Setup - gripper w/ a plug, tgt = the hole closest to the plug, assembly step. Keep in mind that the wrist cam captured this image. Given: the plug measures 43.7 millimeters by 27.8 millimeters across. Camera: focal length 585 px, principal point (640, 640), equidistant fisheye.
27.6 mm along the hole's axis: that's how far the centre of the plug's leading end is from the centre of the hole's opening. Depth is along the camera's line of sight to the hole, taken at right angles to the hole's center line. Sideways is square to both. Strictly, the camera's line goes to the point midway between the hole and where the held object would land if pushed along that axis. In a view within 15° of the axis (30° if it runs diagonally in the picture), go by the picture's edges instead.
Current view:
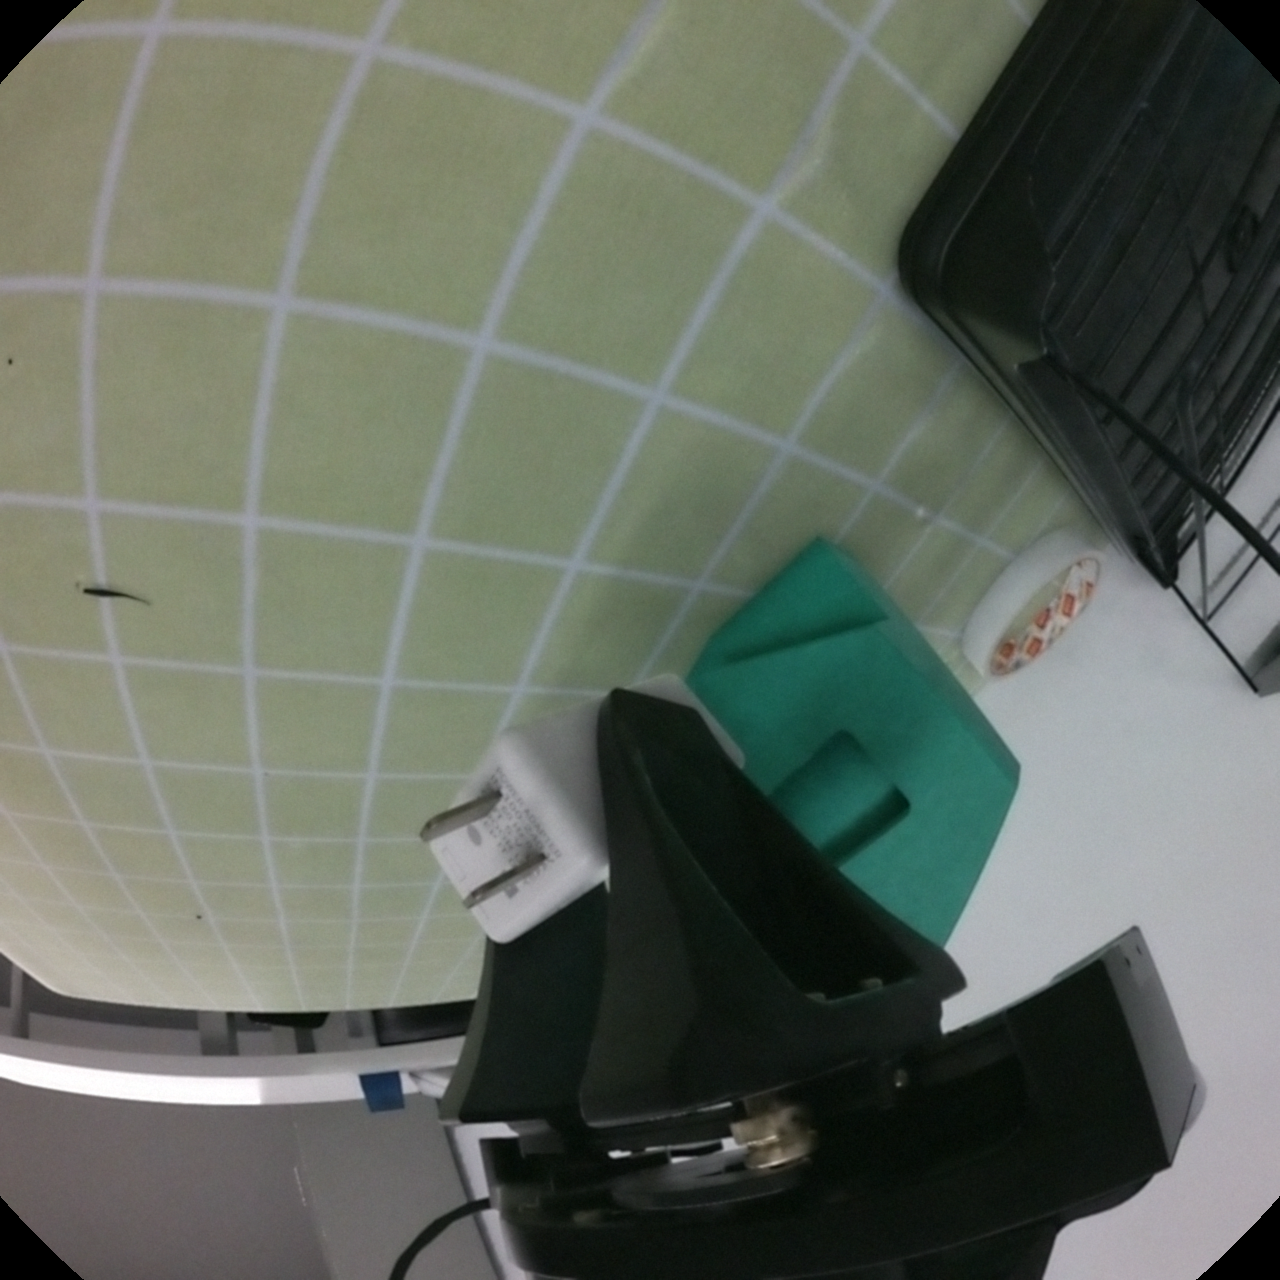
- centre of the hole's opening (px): (819, 817)
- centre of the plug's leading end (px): (661, 765)
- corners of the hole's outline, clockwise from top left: (735, 821), (842, 724), (916, 809), (796, 897)
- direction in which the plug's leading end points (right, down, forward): [0.58, -0.14, 0.80]
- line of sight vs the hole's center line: 30°
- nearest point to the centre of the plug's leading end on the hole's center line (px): (774, 859)
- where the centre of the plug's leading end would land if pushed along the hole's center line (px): (719, 739)

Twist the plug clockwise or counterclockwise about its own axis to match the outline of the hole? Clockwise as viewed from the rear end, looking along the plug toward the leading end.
counterclockwise

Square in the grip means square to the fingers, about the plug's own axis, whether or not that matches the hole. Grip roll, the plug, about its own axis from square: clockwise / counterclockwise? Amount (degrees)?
clockwise, 1°

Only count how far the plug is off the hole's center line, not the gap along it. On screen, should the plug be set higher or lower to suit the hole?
lower

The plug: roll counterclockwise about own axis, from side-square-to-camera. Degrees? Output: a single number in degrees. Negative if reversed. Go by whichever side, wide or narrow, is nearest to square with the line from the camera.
12

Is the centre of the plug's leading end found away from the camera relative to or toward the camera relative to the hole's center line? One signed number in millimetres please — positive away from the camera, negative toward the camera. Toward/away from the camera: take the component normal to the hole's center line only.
13

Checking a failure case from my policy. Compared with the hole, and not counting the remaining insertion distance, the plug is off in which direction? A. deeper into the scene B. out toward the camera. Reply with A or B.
A

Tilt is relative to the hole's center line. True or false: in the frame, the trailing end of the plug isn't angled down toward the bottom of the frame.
False

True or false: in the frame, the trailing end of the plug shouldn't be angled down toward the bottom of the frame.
True
